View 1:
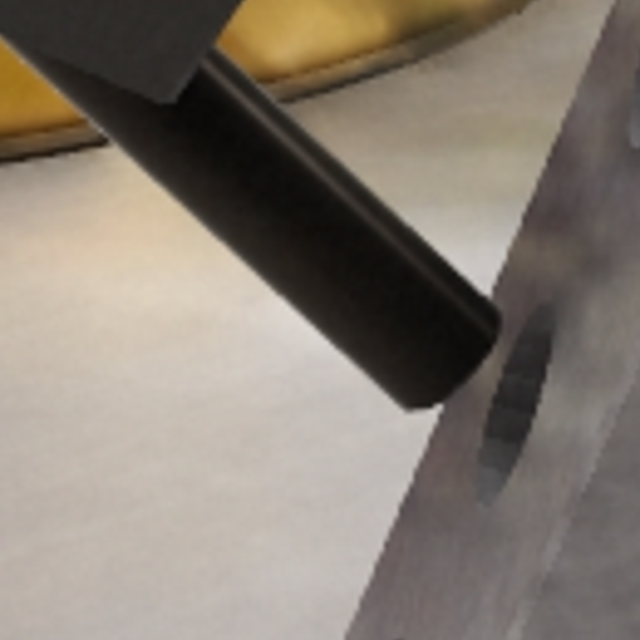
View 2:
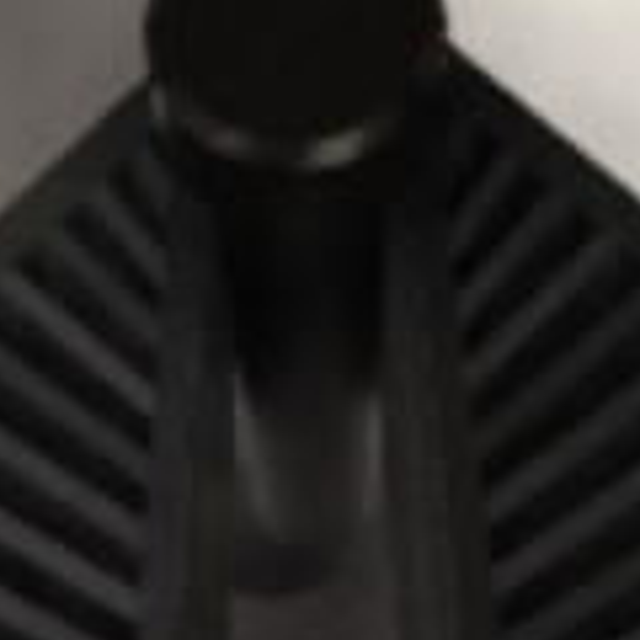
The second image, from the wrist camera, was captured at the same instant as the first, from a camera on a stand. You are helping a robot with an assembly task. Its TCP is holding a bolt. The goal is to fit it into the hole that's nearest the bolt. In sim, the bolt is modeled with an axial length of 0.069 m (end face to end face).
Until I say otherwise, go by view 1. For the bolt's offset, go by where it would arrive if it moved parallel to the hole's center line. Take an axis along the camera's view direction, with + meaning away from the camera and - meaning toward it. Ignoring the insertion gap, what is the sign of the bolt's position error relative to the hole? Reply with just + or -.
+

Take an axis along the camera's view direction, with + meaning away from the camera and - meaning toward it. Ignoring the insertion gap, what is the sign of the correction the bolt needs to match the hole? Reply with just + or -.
-

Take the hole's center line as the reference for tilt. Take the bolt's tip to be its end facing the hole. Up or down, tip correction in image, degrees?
Up 23.4°

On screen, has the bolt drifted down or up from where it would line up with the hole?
Up

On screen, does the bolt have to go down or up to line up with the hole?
Down

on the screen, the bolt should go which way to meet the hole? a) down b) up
a

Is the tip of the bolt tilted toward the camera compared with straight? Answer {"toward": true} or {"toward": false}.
{"toward": false}

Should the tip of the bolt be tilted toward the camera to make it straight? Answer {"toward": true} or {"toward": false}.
{"toward": true}

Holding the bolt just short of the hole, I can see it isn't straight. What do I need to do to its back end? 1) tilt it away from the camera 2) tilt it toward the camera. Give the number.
1
